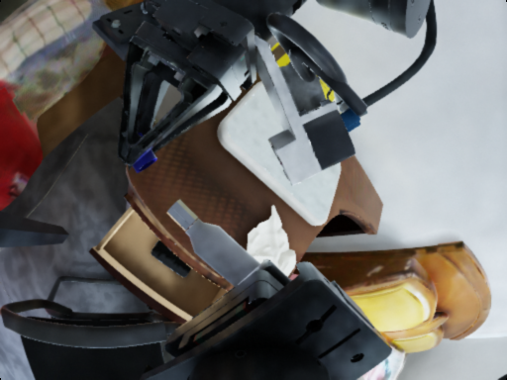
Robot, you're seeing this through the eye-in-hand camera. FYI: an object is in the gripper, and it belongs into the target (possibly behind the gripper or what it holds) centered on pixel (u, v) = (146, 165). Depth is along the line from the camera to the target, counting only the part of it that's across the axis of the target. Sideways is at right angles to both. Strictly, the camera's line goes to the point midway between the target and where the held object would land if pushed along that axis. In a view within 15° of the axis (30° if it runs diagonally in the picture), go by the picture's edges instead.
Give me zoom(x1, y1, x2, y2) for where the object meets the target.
zoom(100, 150, 260, 310)
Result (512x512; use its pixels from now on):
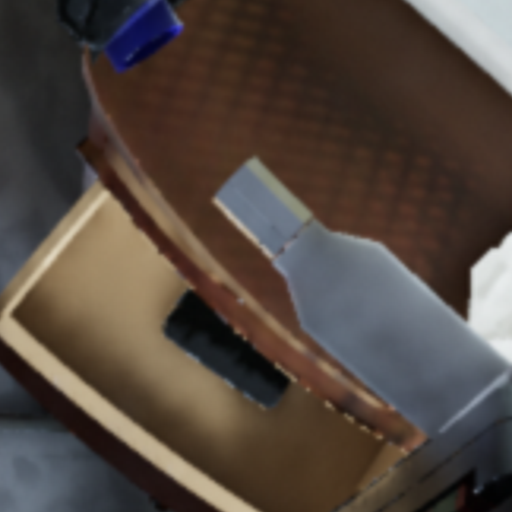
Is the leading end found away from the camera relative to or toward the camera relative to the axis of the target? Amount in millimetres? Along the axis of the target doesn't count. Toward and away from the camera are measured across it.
Unclear from this view: probably between 10 mm toward and 9 mm away. A closer look or another angle would help.
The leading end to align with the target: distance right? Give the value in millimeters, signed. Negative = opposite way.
0
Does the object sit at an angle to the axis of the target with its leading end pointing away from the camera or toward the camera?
Away
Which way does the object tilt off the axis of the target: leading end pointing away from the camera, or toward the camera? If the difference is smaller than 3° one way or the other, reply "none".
Away
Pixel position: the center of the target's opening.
(149,48)
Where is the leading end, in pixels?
(234,178)
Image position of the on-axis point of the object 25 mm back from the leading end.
(314,258)
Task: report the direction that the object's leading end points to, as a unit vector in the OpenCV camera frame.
[-0.71, -0.70, -0.10]
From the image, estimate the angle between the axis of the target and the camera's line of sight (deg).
81
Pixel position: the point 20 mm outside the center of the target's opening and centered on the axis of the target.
(198,124)
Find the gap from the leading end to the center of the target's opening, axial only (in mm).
34
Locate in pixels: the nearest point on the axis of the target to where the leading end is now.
(234,178)
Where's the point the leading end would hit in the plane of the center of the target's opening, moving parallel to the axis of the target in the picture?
(148,49)
